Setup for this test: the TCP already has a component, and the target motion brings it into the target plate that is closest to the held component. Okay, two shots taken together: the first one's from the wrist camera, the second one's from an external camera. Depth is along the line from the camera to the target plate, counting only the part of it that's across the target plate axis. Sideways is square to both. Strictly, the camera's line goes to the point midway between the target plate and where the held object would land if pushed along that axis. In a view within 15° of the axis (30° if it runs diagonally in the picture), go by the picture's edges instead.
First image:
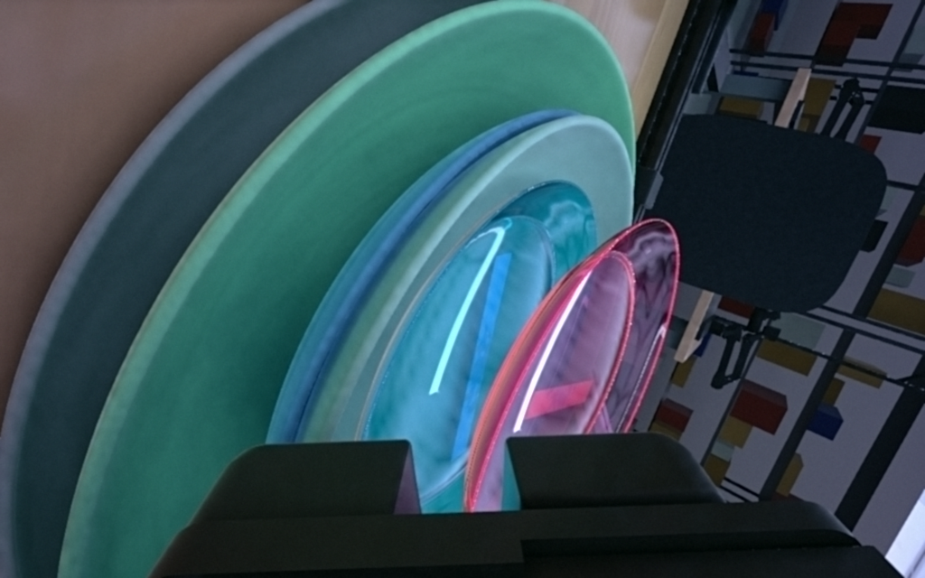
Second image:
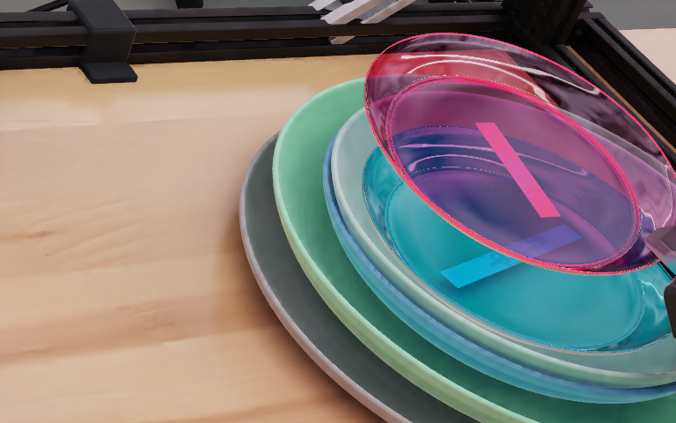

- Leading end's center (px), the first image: (562, 393)
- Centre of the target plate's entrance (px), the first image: (519, 395)
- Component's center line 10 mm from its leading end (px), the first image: (584, 405)
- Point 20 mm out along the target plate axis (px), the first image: (567, 422)
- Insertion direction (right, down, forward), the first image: [-0.79, -0.36, 0.50]
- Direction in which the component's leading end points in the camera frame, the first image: [-0.75, -0.34, 0.57]
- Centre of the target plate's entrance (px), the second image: (541, 223)
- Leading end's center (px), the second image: (513, 169)
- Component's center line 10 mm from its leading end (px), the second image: (523, 153)
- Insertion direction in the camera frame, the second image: [-0.34, 0.77, 0.54]
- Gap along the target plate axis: 7.6 mm
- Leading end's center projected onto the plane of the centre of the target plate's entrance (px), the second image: (507, 182)
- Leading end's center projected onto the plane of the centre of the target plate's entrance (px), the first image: (546, 385)

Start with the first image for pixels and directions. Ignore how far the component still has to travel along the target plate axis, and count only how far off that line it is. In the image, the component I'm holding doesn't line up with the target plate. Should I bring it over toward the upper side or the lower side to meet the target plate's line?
lower

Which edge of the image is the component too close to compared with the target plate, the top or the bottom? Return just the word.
top

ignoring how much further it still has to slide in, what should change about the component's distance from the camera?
make it closer

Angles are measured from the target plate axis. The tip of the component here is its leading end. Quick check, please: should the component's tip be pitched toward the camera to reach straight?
Yes

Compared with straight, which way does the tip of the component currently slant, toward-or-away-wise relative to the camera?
Away from the camera
